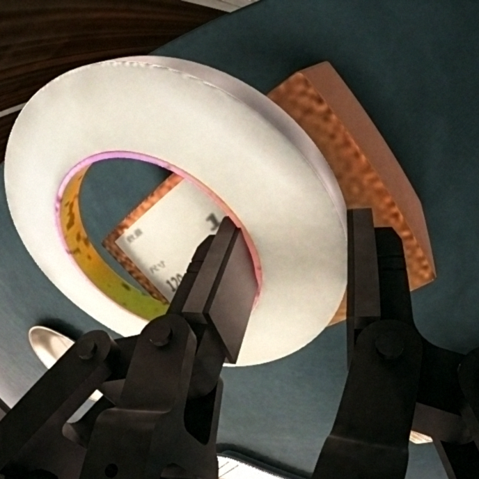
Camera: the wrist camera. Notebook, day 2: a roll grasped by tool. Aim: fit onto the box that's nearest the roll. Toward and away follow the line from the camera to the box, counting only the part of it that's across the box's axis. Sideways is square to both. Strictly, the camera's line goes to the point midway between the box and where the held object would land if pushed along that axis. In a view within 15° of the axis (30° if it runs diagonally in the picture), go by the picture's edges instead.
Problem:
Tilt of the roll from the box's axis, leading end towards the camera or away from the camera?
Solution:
Towards
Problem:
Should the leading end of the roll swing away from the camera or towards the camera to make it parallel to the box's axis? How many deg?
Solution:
Away, 4°
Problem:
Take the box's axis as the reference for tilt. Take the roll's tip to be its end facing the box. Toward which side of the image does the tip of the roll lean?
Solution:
Left
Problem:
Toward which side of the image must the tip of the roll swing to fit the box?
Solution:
Right
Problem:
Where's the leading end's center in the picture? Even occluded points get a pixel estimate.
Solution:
[167, 241]
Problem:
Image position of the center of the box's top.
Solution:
[248, 260]
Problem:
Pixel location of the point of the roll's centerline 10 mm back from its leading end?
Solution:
[156, 260]
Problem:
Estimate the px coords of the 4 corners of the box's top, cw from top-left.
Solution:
[98, 244], [294, 62], [441, 283], [221, 365]
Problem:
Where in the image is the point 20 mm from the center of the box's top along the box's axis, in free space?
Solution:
[230, 294]
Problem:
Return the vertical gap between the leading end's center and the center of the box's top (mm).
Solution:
11.8 mm
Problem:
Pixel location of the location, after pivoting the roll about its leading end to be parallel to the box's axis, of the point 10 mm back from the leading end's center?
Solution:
[153, 257]
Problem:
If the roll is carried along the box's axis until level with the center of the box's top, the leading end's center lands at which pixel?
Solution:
[181, 224]
